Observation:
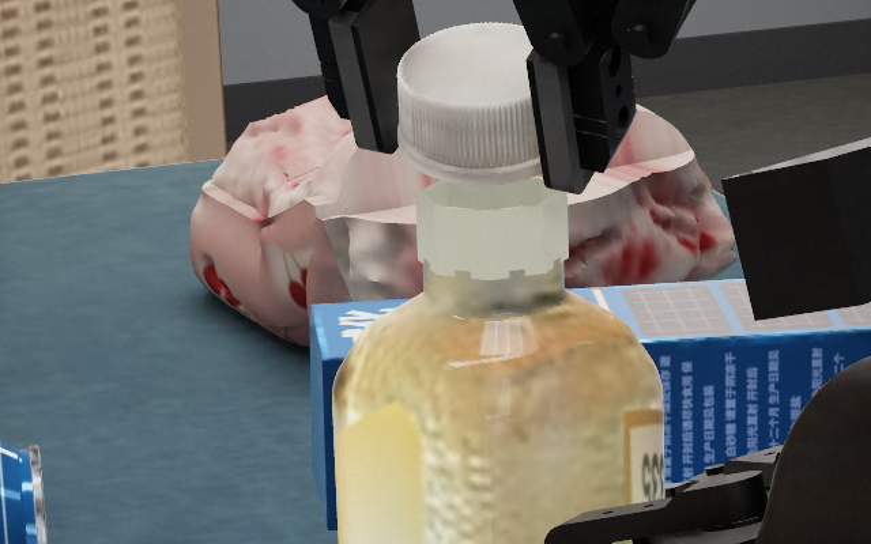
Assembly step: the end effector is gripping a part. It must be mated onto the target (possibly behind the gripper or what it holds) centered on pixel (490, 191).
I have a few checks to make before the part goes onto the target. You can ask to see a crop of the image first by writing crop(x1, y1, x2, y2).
crop(360, 30, 620, 290)
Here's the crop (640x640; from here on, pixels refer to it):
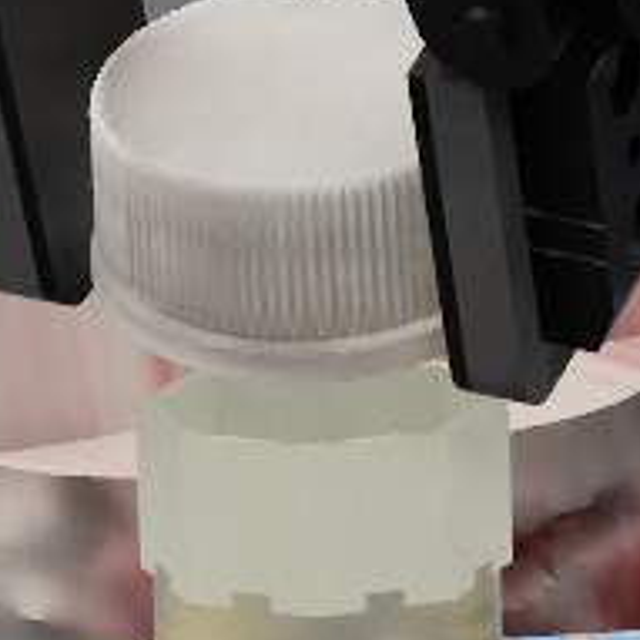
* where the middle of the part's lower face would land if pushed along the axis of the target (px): [317, 400]
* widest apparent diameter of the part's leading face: 441 px
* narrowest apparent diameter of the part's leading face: 231 px
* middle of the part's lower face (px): [313, 267]
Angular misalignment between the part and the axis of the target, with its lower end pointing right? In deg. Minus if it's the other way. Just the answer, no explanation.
+1
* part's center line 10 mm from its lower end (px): [307, 164]
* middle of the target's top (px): [319, 399]
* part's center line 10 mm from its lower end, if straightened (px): [308, 150]
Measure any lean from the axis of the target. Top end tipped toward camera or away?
toward
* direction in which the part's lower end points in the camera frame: [0.06, 0.83, 0.56]
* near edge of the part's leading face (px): [318, 385]
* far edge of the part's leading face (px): [307, 153]
